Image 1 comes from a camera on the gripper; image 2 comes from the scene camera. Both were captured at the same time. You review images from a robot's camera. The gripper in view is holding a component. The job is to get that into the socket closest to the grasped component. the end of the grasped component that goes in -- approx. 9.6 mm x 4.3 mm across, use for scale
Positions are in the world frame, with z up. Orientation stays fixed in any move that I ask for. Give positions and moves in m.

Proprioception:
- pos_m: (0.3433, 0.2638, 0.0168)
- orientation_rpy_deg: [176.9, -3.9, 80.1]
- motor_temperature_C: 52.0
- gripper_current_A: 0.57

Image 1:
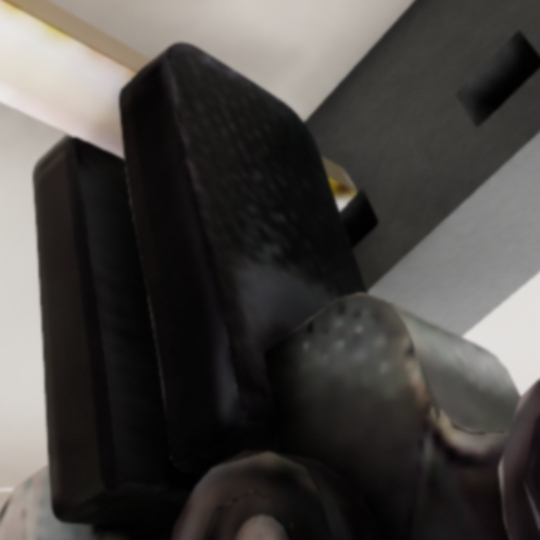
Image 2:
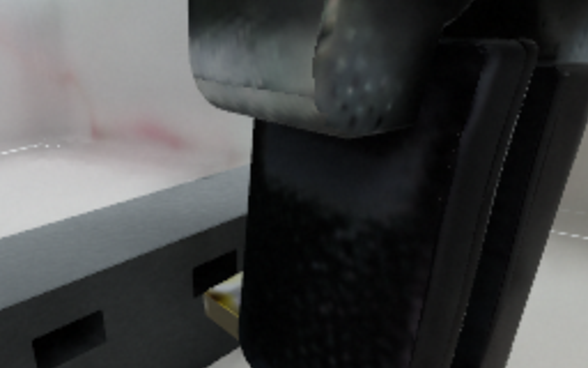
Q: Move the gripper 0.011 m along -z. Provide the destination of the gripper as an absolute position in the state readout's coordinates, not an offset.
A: (0.3433, 0.2638, 0.0058)
